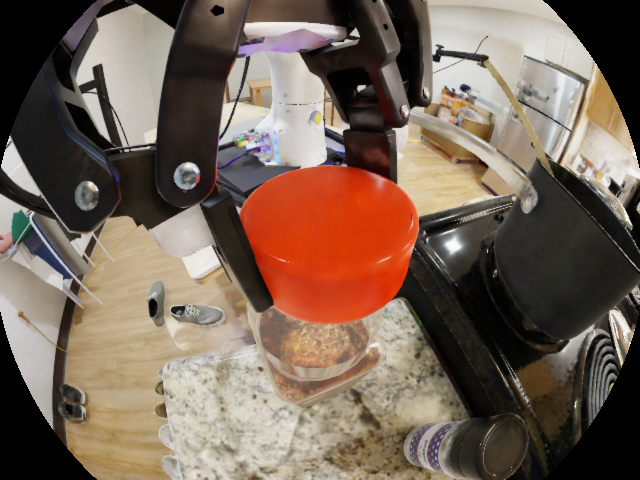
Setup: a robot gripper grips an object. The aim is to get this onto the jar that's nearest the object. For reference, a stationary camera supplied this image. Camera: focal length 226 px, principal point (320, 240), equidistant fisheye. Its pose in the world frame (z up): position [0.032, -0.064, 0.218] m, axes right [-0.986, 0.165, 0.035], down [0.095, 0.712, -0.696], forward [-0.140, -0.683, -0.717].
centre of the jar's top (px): (315, 299)
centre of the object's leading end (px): (328, 252)
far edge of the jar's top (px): (319, 248)
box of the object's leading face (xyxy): [251, 207, 406, 325]
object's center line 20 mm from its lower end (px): (328, 206)
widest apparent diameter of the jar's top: 137 px
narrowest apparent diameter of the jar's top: 120 px
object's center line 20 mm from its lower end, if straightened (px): (333, 208)
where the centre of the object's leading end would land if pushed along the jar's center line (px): (327, 270)
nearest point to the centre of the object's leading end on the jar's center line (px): (315, 283)

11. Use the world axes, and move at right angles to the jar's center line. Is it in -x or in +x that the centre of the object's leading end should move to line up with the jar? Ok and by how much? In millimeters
+x, 6.8 mm

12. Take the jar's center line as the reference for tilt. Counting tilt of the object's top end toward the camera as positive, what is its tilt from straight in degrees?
-2.5°

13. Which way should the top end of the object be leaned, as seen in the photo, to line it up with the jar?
Right

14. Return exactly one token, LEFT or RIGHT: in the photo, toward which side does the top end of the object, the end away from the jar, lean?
LEFT

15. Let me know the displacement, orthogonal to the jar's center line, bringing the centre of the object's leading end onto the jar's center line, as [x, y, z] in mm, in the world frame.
[6.8, 12.3, 0.0]

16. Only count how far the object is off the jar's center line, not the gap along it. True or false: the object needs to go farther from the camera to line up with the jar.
False

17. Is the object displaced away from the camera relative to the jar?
Yes

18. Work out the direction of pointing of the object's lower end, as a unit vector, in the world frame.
[-0.06, 0.06, -1.00]
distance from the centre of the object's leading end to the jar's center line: 14.0 mm
